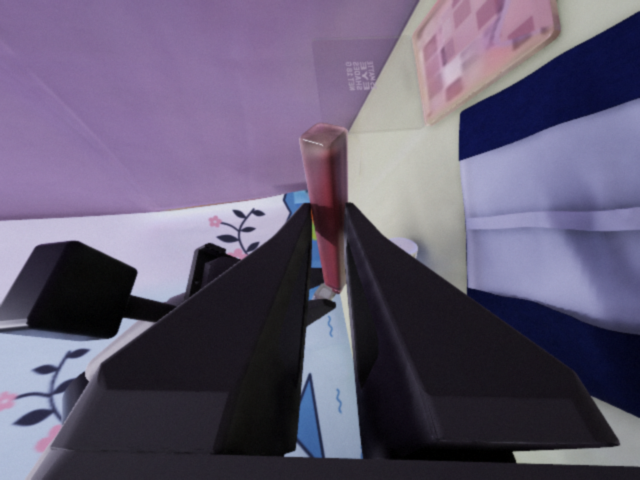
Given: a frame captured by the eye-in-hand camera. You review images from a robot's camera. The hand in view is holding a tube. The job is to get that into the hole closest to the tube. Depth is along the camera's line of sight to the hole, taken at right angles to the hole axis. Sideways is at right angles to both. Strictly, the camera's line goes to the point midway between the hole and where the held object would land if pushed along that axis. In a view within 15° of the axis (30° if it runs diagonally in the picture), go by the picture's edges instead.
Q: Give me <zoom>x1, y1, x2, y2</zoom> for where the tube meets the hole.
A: <zoom>280, 240, 380, 340</zoom>
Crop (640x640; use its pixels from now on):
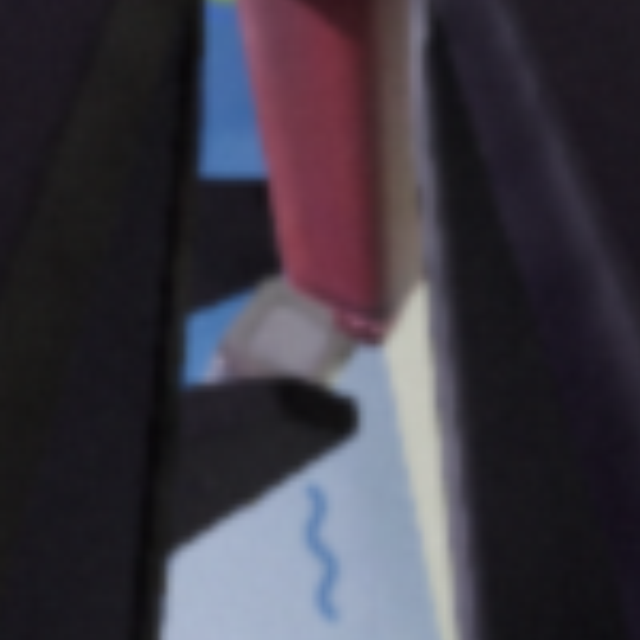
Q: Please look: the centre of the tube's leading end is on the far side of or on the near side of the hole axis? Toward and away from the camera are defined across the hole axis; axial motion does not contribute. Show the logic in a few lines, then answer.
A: Leading end at (367, 315), hole at (289, 343)
Gap along the axis ≈ 2.8 mm
Pushed straight in, it lands at (361, 324)
Its miss has a component of 53.3 px to the far side
Scale that way ≈ 9.07 px/mm
Offset = 53.3 / 9.07 = 5.9 mm
Final answer: Far side
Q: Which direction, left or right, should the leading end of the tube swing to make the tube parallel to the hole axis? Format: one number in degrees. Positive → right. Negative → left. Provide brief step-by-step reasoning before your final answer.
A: Leading end at (367, 315)
30 mm back along its center line: (352, 160)
If it were straight, that would be at (439, 196)
The difference has a component of 93.6 px left
At about 11.66 px/mm, that's 93.6 / 11.66 = 8.0 mm
Its back end leans asin(8.0 / 30) = 15° that way, so its leading end points right
Final answer: -15
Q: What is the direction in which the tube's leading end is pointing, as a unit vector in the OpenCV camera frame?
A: [0.10, 0.62, 0.78]
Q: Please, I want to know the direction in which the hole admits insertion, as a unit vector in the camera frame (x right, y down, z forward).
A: [-0.14, 0.52, 0.84]
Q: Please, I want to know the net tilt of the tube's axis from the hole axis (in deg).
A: 16 deg
